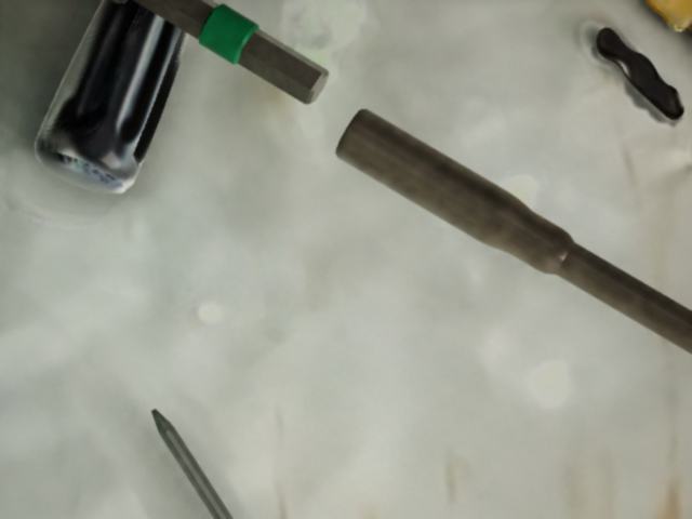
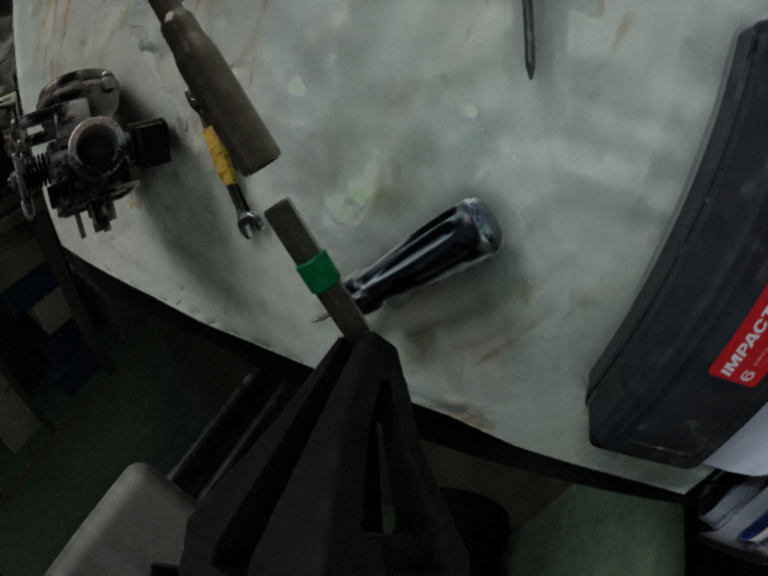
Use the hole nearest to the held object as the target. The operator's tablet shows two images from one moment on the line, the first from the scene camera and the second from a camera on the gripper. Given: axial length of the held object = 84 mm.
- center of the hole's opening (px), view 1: [349, 131]
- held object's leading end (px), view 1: [319, 89]
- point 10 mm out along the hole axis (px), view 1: [309, 108]
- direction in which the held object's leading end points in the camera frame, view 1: [0.85, 0.52, -0.12]
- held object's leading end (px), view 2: [275, 204]
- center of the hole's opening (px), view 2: [263, 165]
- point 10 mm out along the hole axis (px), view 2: [282, 196]
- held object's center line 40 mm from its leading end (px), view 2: [346, 314]
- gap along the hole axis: 10.8 mm
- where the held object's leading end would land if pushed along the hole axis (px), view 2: [255, 172]
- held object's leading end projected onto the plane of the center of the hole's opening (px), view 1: [361, 113]
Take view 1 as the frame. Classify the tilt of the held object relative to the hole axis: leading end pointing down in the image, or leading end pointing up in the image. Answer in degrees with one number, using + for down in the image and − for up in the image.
1
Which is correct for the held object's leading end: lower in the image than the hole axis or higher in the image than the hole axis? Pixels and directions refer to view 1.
higher
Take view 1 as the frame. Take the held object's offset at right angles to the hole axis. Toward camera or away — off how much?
2.9 mm away from the camera.
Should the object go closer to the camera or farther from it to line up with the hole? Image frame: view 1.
Closer
